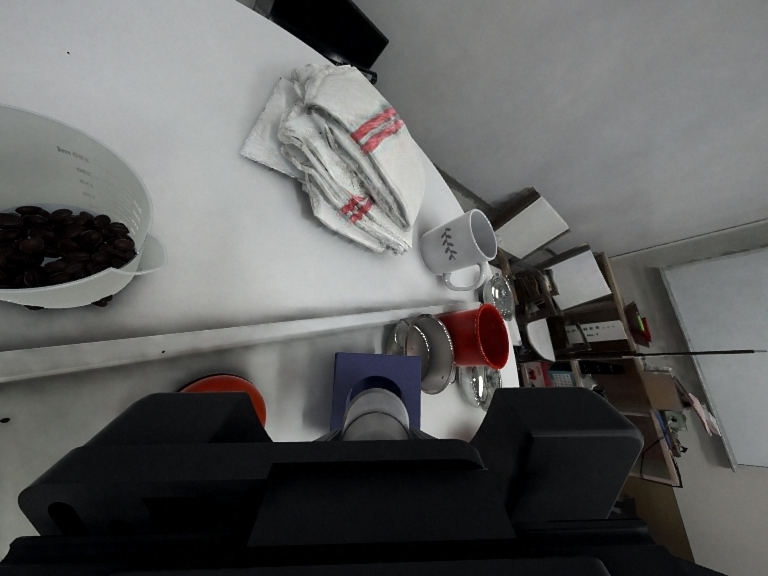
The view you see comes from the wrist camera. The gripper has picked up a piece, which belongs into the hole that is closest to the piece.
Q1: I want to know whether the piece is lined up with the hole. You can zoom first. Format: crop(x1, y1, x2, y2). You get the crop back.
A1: crop(300, 320, 450, 470)
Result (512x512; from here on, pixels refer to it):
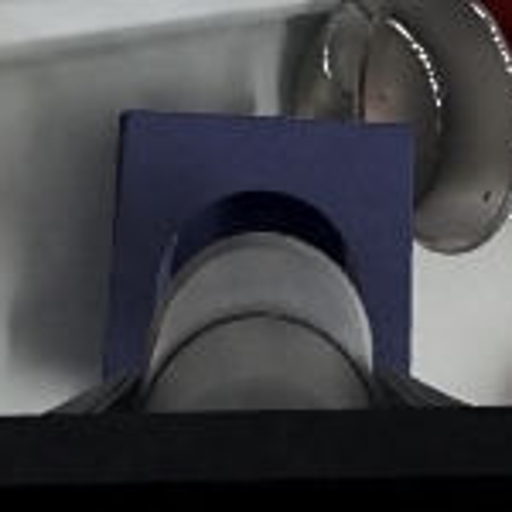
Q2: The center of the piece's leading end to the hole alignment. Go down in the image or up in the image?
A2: up
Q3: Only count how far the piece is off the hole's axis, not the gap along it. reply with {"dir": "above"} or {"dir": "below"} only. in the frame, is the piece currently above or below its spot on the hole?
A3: {"dir": "below"}
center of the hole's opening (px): (258, 298)
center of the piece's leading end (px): (260, 350)
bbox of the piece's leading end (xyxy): [148, 231, 371, 476]
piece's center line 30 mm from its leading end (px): (259, 399)
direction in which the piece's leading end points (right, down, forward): [-0.03, 0.24, 0.97]
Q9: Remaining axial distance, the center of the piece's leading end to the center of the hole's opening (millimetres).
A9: Hard to tell when looking along the axis: about 29 to 53 mm. A side view would help.
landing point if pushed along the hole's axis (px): (259, 314)
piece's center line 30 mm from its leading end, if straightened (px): (260, 396)
